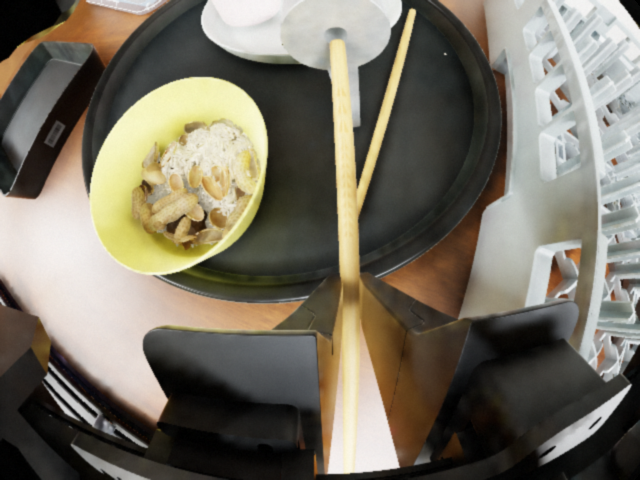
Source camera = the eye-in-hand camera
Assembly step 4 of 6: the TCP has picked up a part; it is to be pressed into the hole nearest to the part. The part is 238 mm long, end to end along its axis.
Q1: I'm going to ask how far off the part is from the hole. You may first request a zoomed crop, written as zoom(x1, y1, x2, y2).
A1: zoom(290, 0, 390, 100)
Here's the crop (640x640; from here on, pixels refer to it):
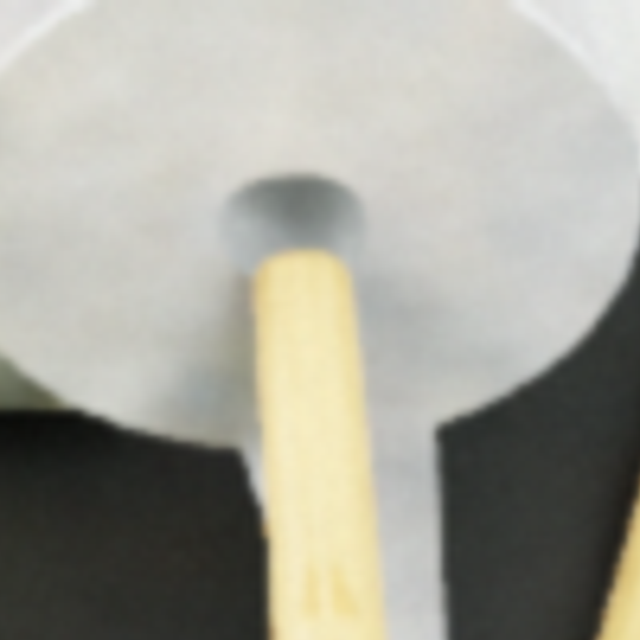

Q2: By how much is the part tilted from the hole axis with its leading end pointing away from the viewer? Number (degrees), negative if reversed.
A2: -10.0

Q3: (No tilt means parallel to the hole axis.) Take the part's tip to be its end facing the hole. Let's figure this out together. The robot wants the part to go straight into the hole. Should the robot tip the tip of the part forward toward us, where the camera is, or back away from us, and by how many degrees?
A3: Back away from us, 10.0 degrees.

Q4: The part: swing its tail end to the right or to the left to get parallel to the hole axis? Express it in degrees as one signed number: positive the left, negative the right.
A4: -0.9

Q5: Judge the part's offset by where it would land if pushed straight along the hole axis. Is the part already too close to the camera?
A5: No

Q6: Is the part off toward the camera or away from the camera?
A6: away from the camera

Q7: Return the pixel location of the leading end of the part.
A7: (301, 273)

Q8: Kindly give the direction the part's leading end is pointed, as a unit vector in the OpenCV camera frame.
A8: [-0.04, -1.00, -0.04]

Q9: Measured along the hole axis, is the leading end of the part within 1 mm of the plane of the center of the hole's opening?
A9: Yes

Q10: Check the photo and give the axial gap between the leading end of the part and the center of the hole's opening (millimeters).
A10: 0.5 mm

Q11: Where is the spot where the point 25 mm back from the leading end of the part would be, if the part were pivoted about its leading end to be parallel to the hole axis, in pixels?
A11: (327, 521)

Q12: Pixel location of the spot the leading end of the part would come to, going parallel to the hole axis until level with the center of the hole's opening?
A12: (301, 268)

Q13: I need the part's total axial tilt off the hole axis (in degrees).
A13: 10.1°
